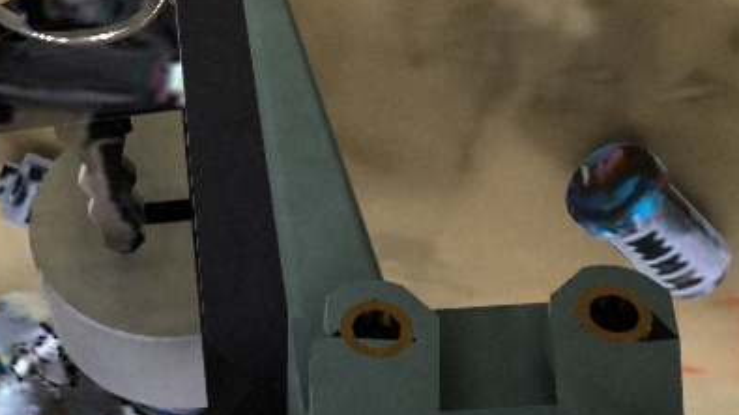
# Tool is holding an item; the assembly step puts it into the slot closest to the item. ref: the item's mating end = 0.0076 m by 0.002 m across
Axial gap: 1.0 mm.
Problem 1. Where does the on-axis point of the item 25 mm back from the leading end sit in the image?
[101, 150]
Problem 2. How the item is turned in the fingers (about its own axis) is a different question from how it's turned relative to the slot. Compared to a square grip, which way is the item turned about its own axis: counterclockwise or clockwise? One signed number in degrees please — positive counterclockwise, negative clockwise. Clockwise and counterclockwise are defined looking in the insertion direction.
+1
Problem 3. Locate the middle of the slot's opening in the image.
[174, 210]
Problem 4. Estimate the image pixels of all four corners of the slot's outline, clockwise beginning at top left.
[143, 204], [205, 198], [207, 217], [143, 223]
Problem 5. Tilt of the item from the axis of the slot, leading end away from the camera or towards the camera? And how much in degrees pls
6° away
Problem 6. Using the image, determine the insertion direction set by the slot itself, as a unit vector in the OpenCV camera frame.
[0.15, 0.66, 0.73]
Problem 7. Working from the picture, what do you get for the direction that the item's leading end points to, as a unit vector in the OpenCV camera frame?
[0.15, 0.58, 0.80]
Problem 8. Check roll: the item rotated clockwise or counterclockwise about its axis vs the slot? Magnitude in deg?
2° counterclockwise
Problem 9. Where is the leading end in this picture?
[127, 247]
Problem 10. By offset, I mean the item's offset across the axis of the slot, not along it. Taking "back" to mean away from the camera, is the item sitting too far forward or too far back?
too far forward
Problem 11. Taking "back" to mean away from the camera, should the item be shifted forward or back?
back
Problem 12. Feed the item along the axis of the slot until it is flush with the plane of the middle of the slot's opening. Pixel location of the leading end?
[128, 251]
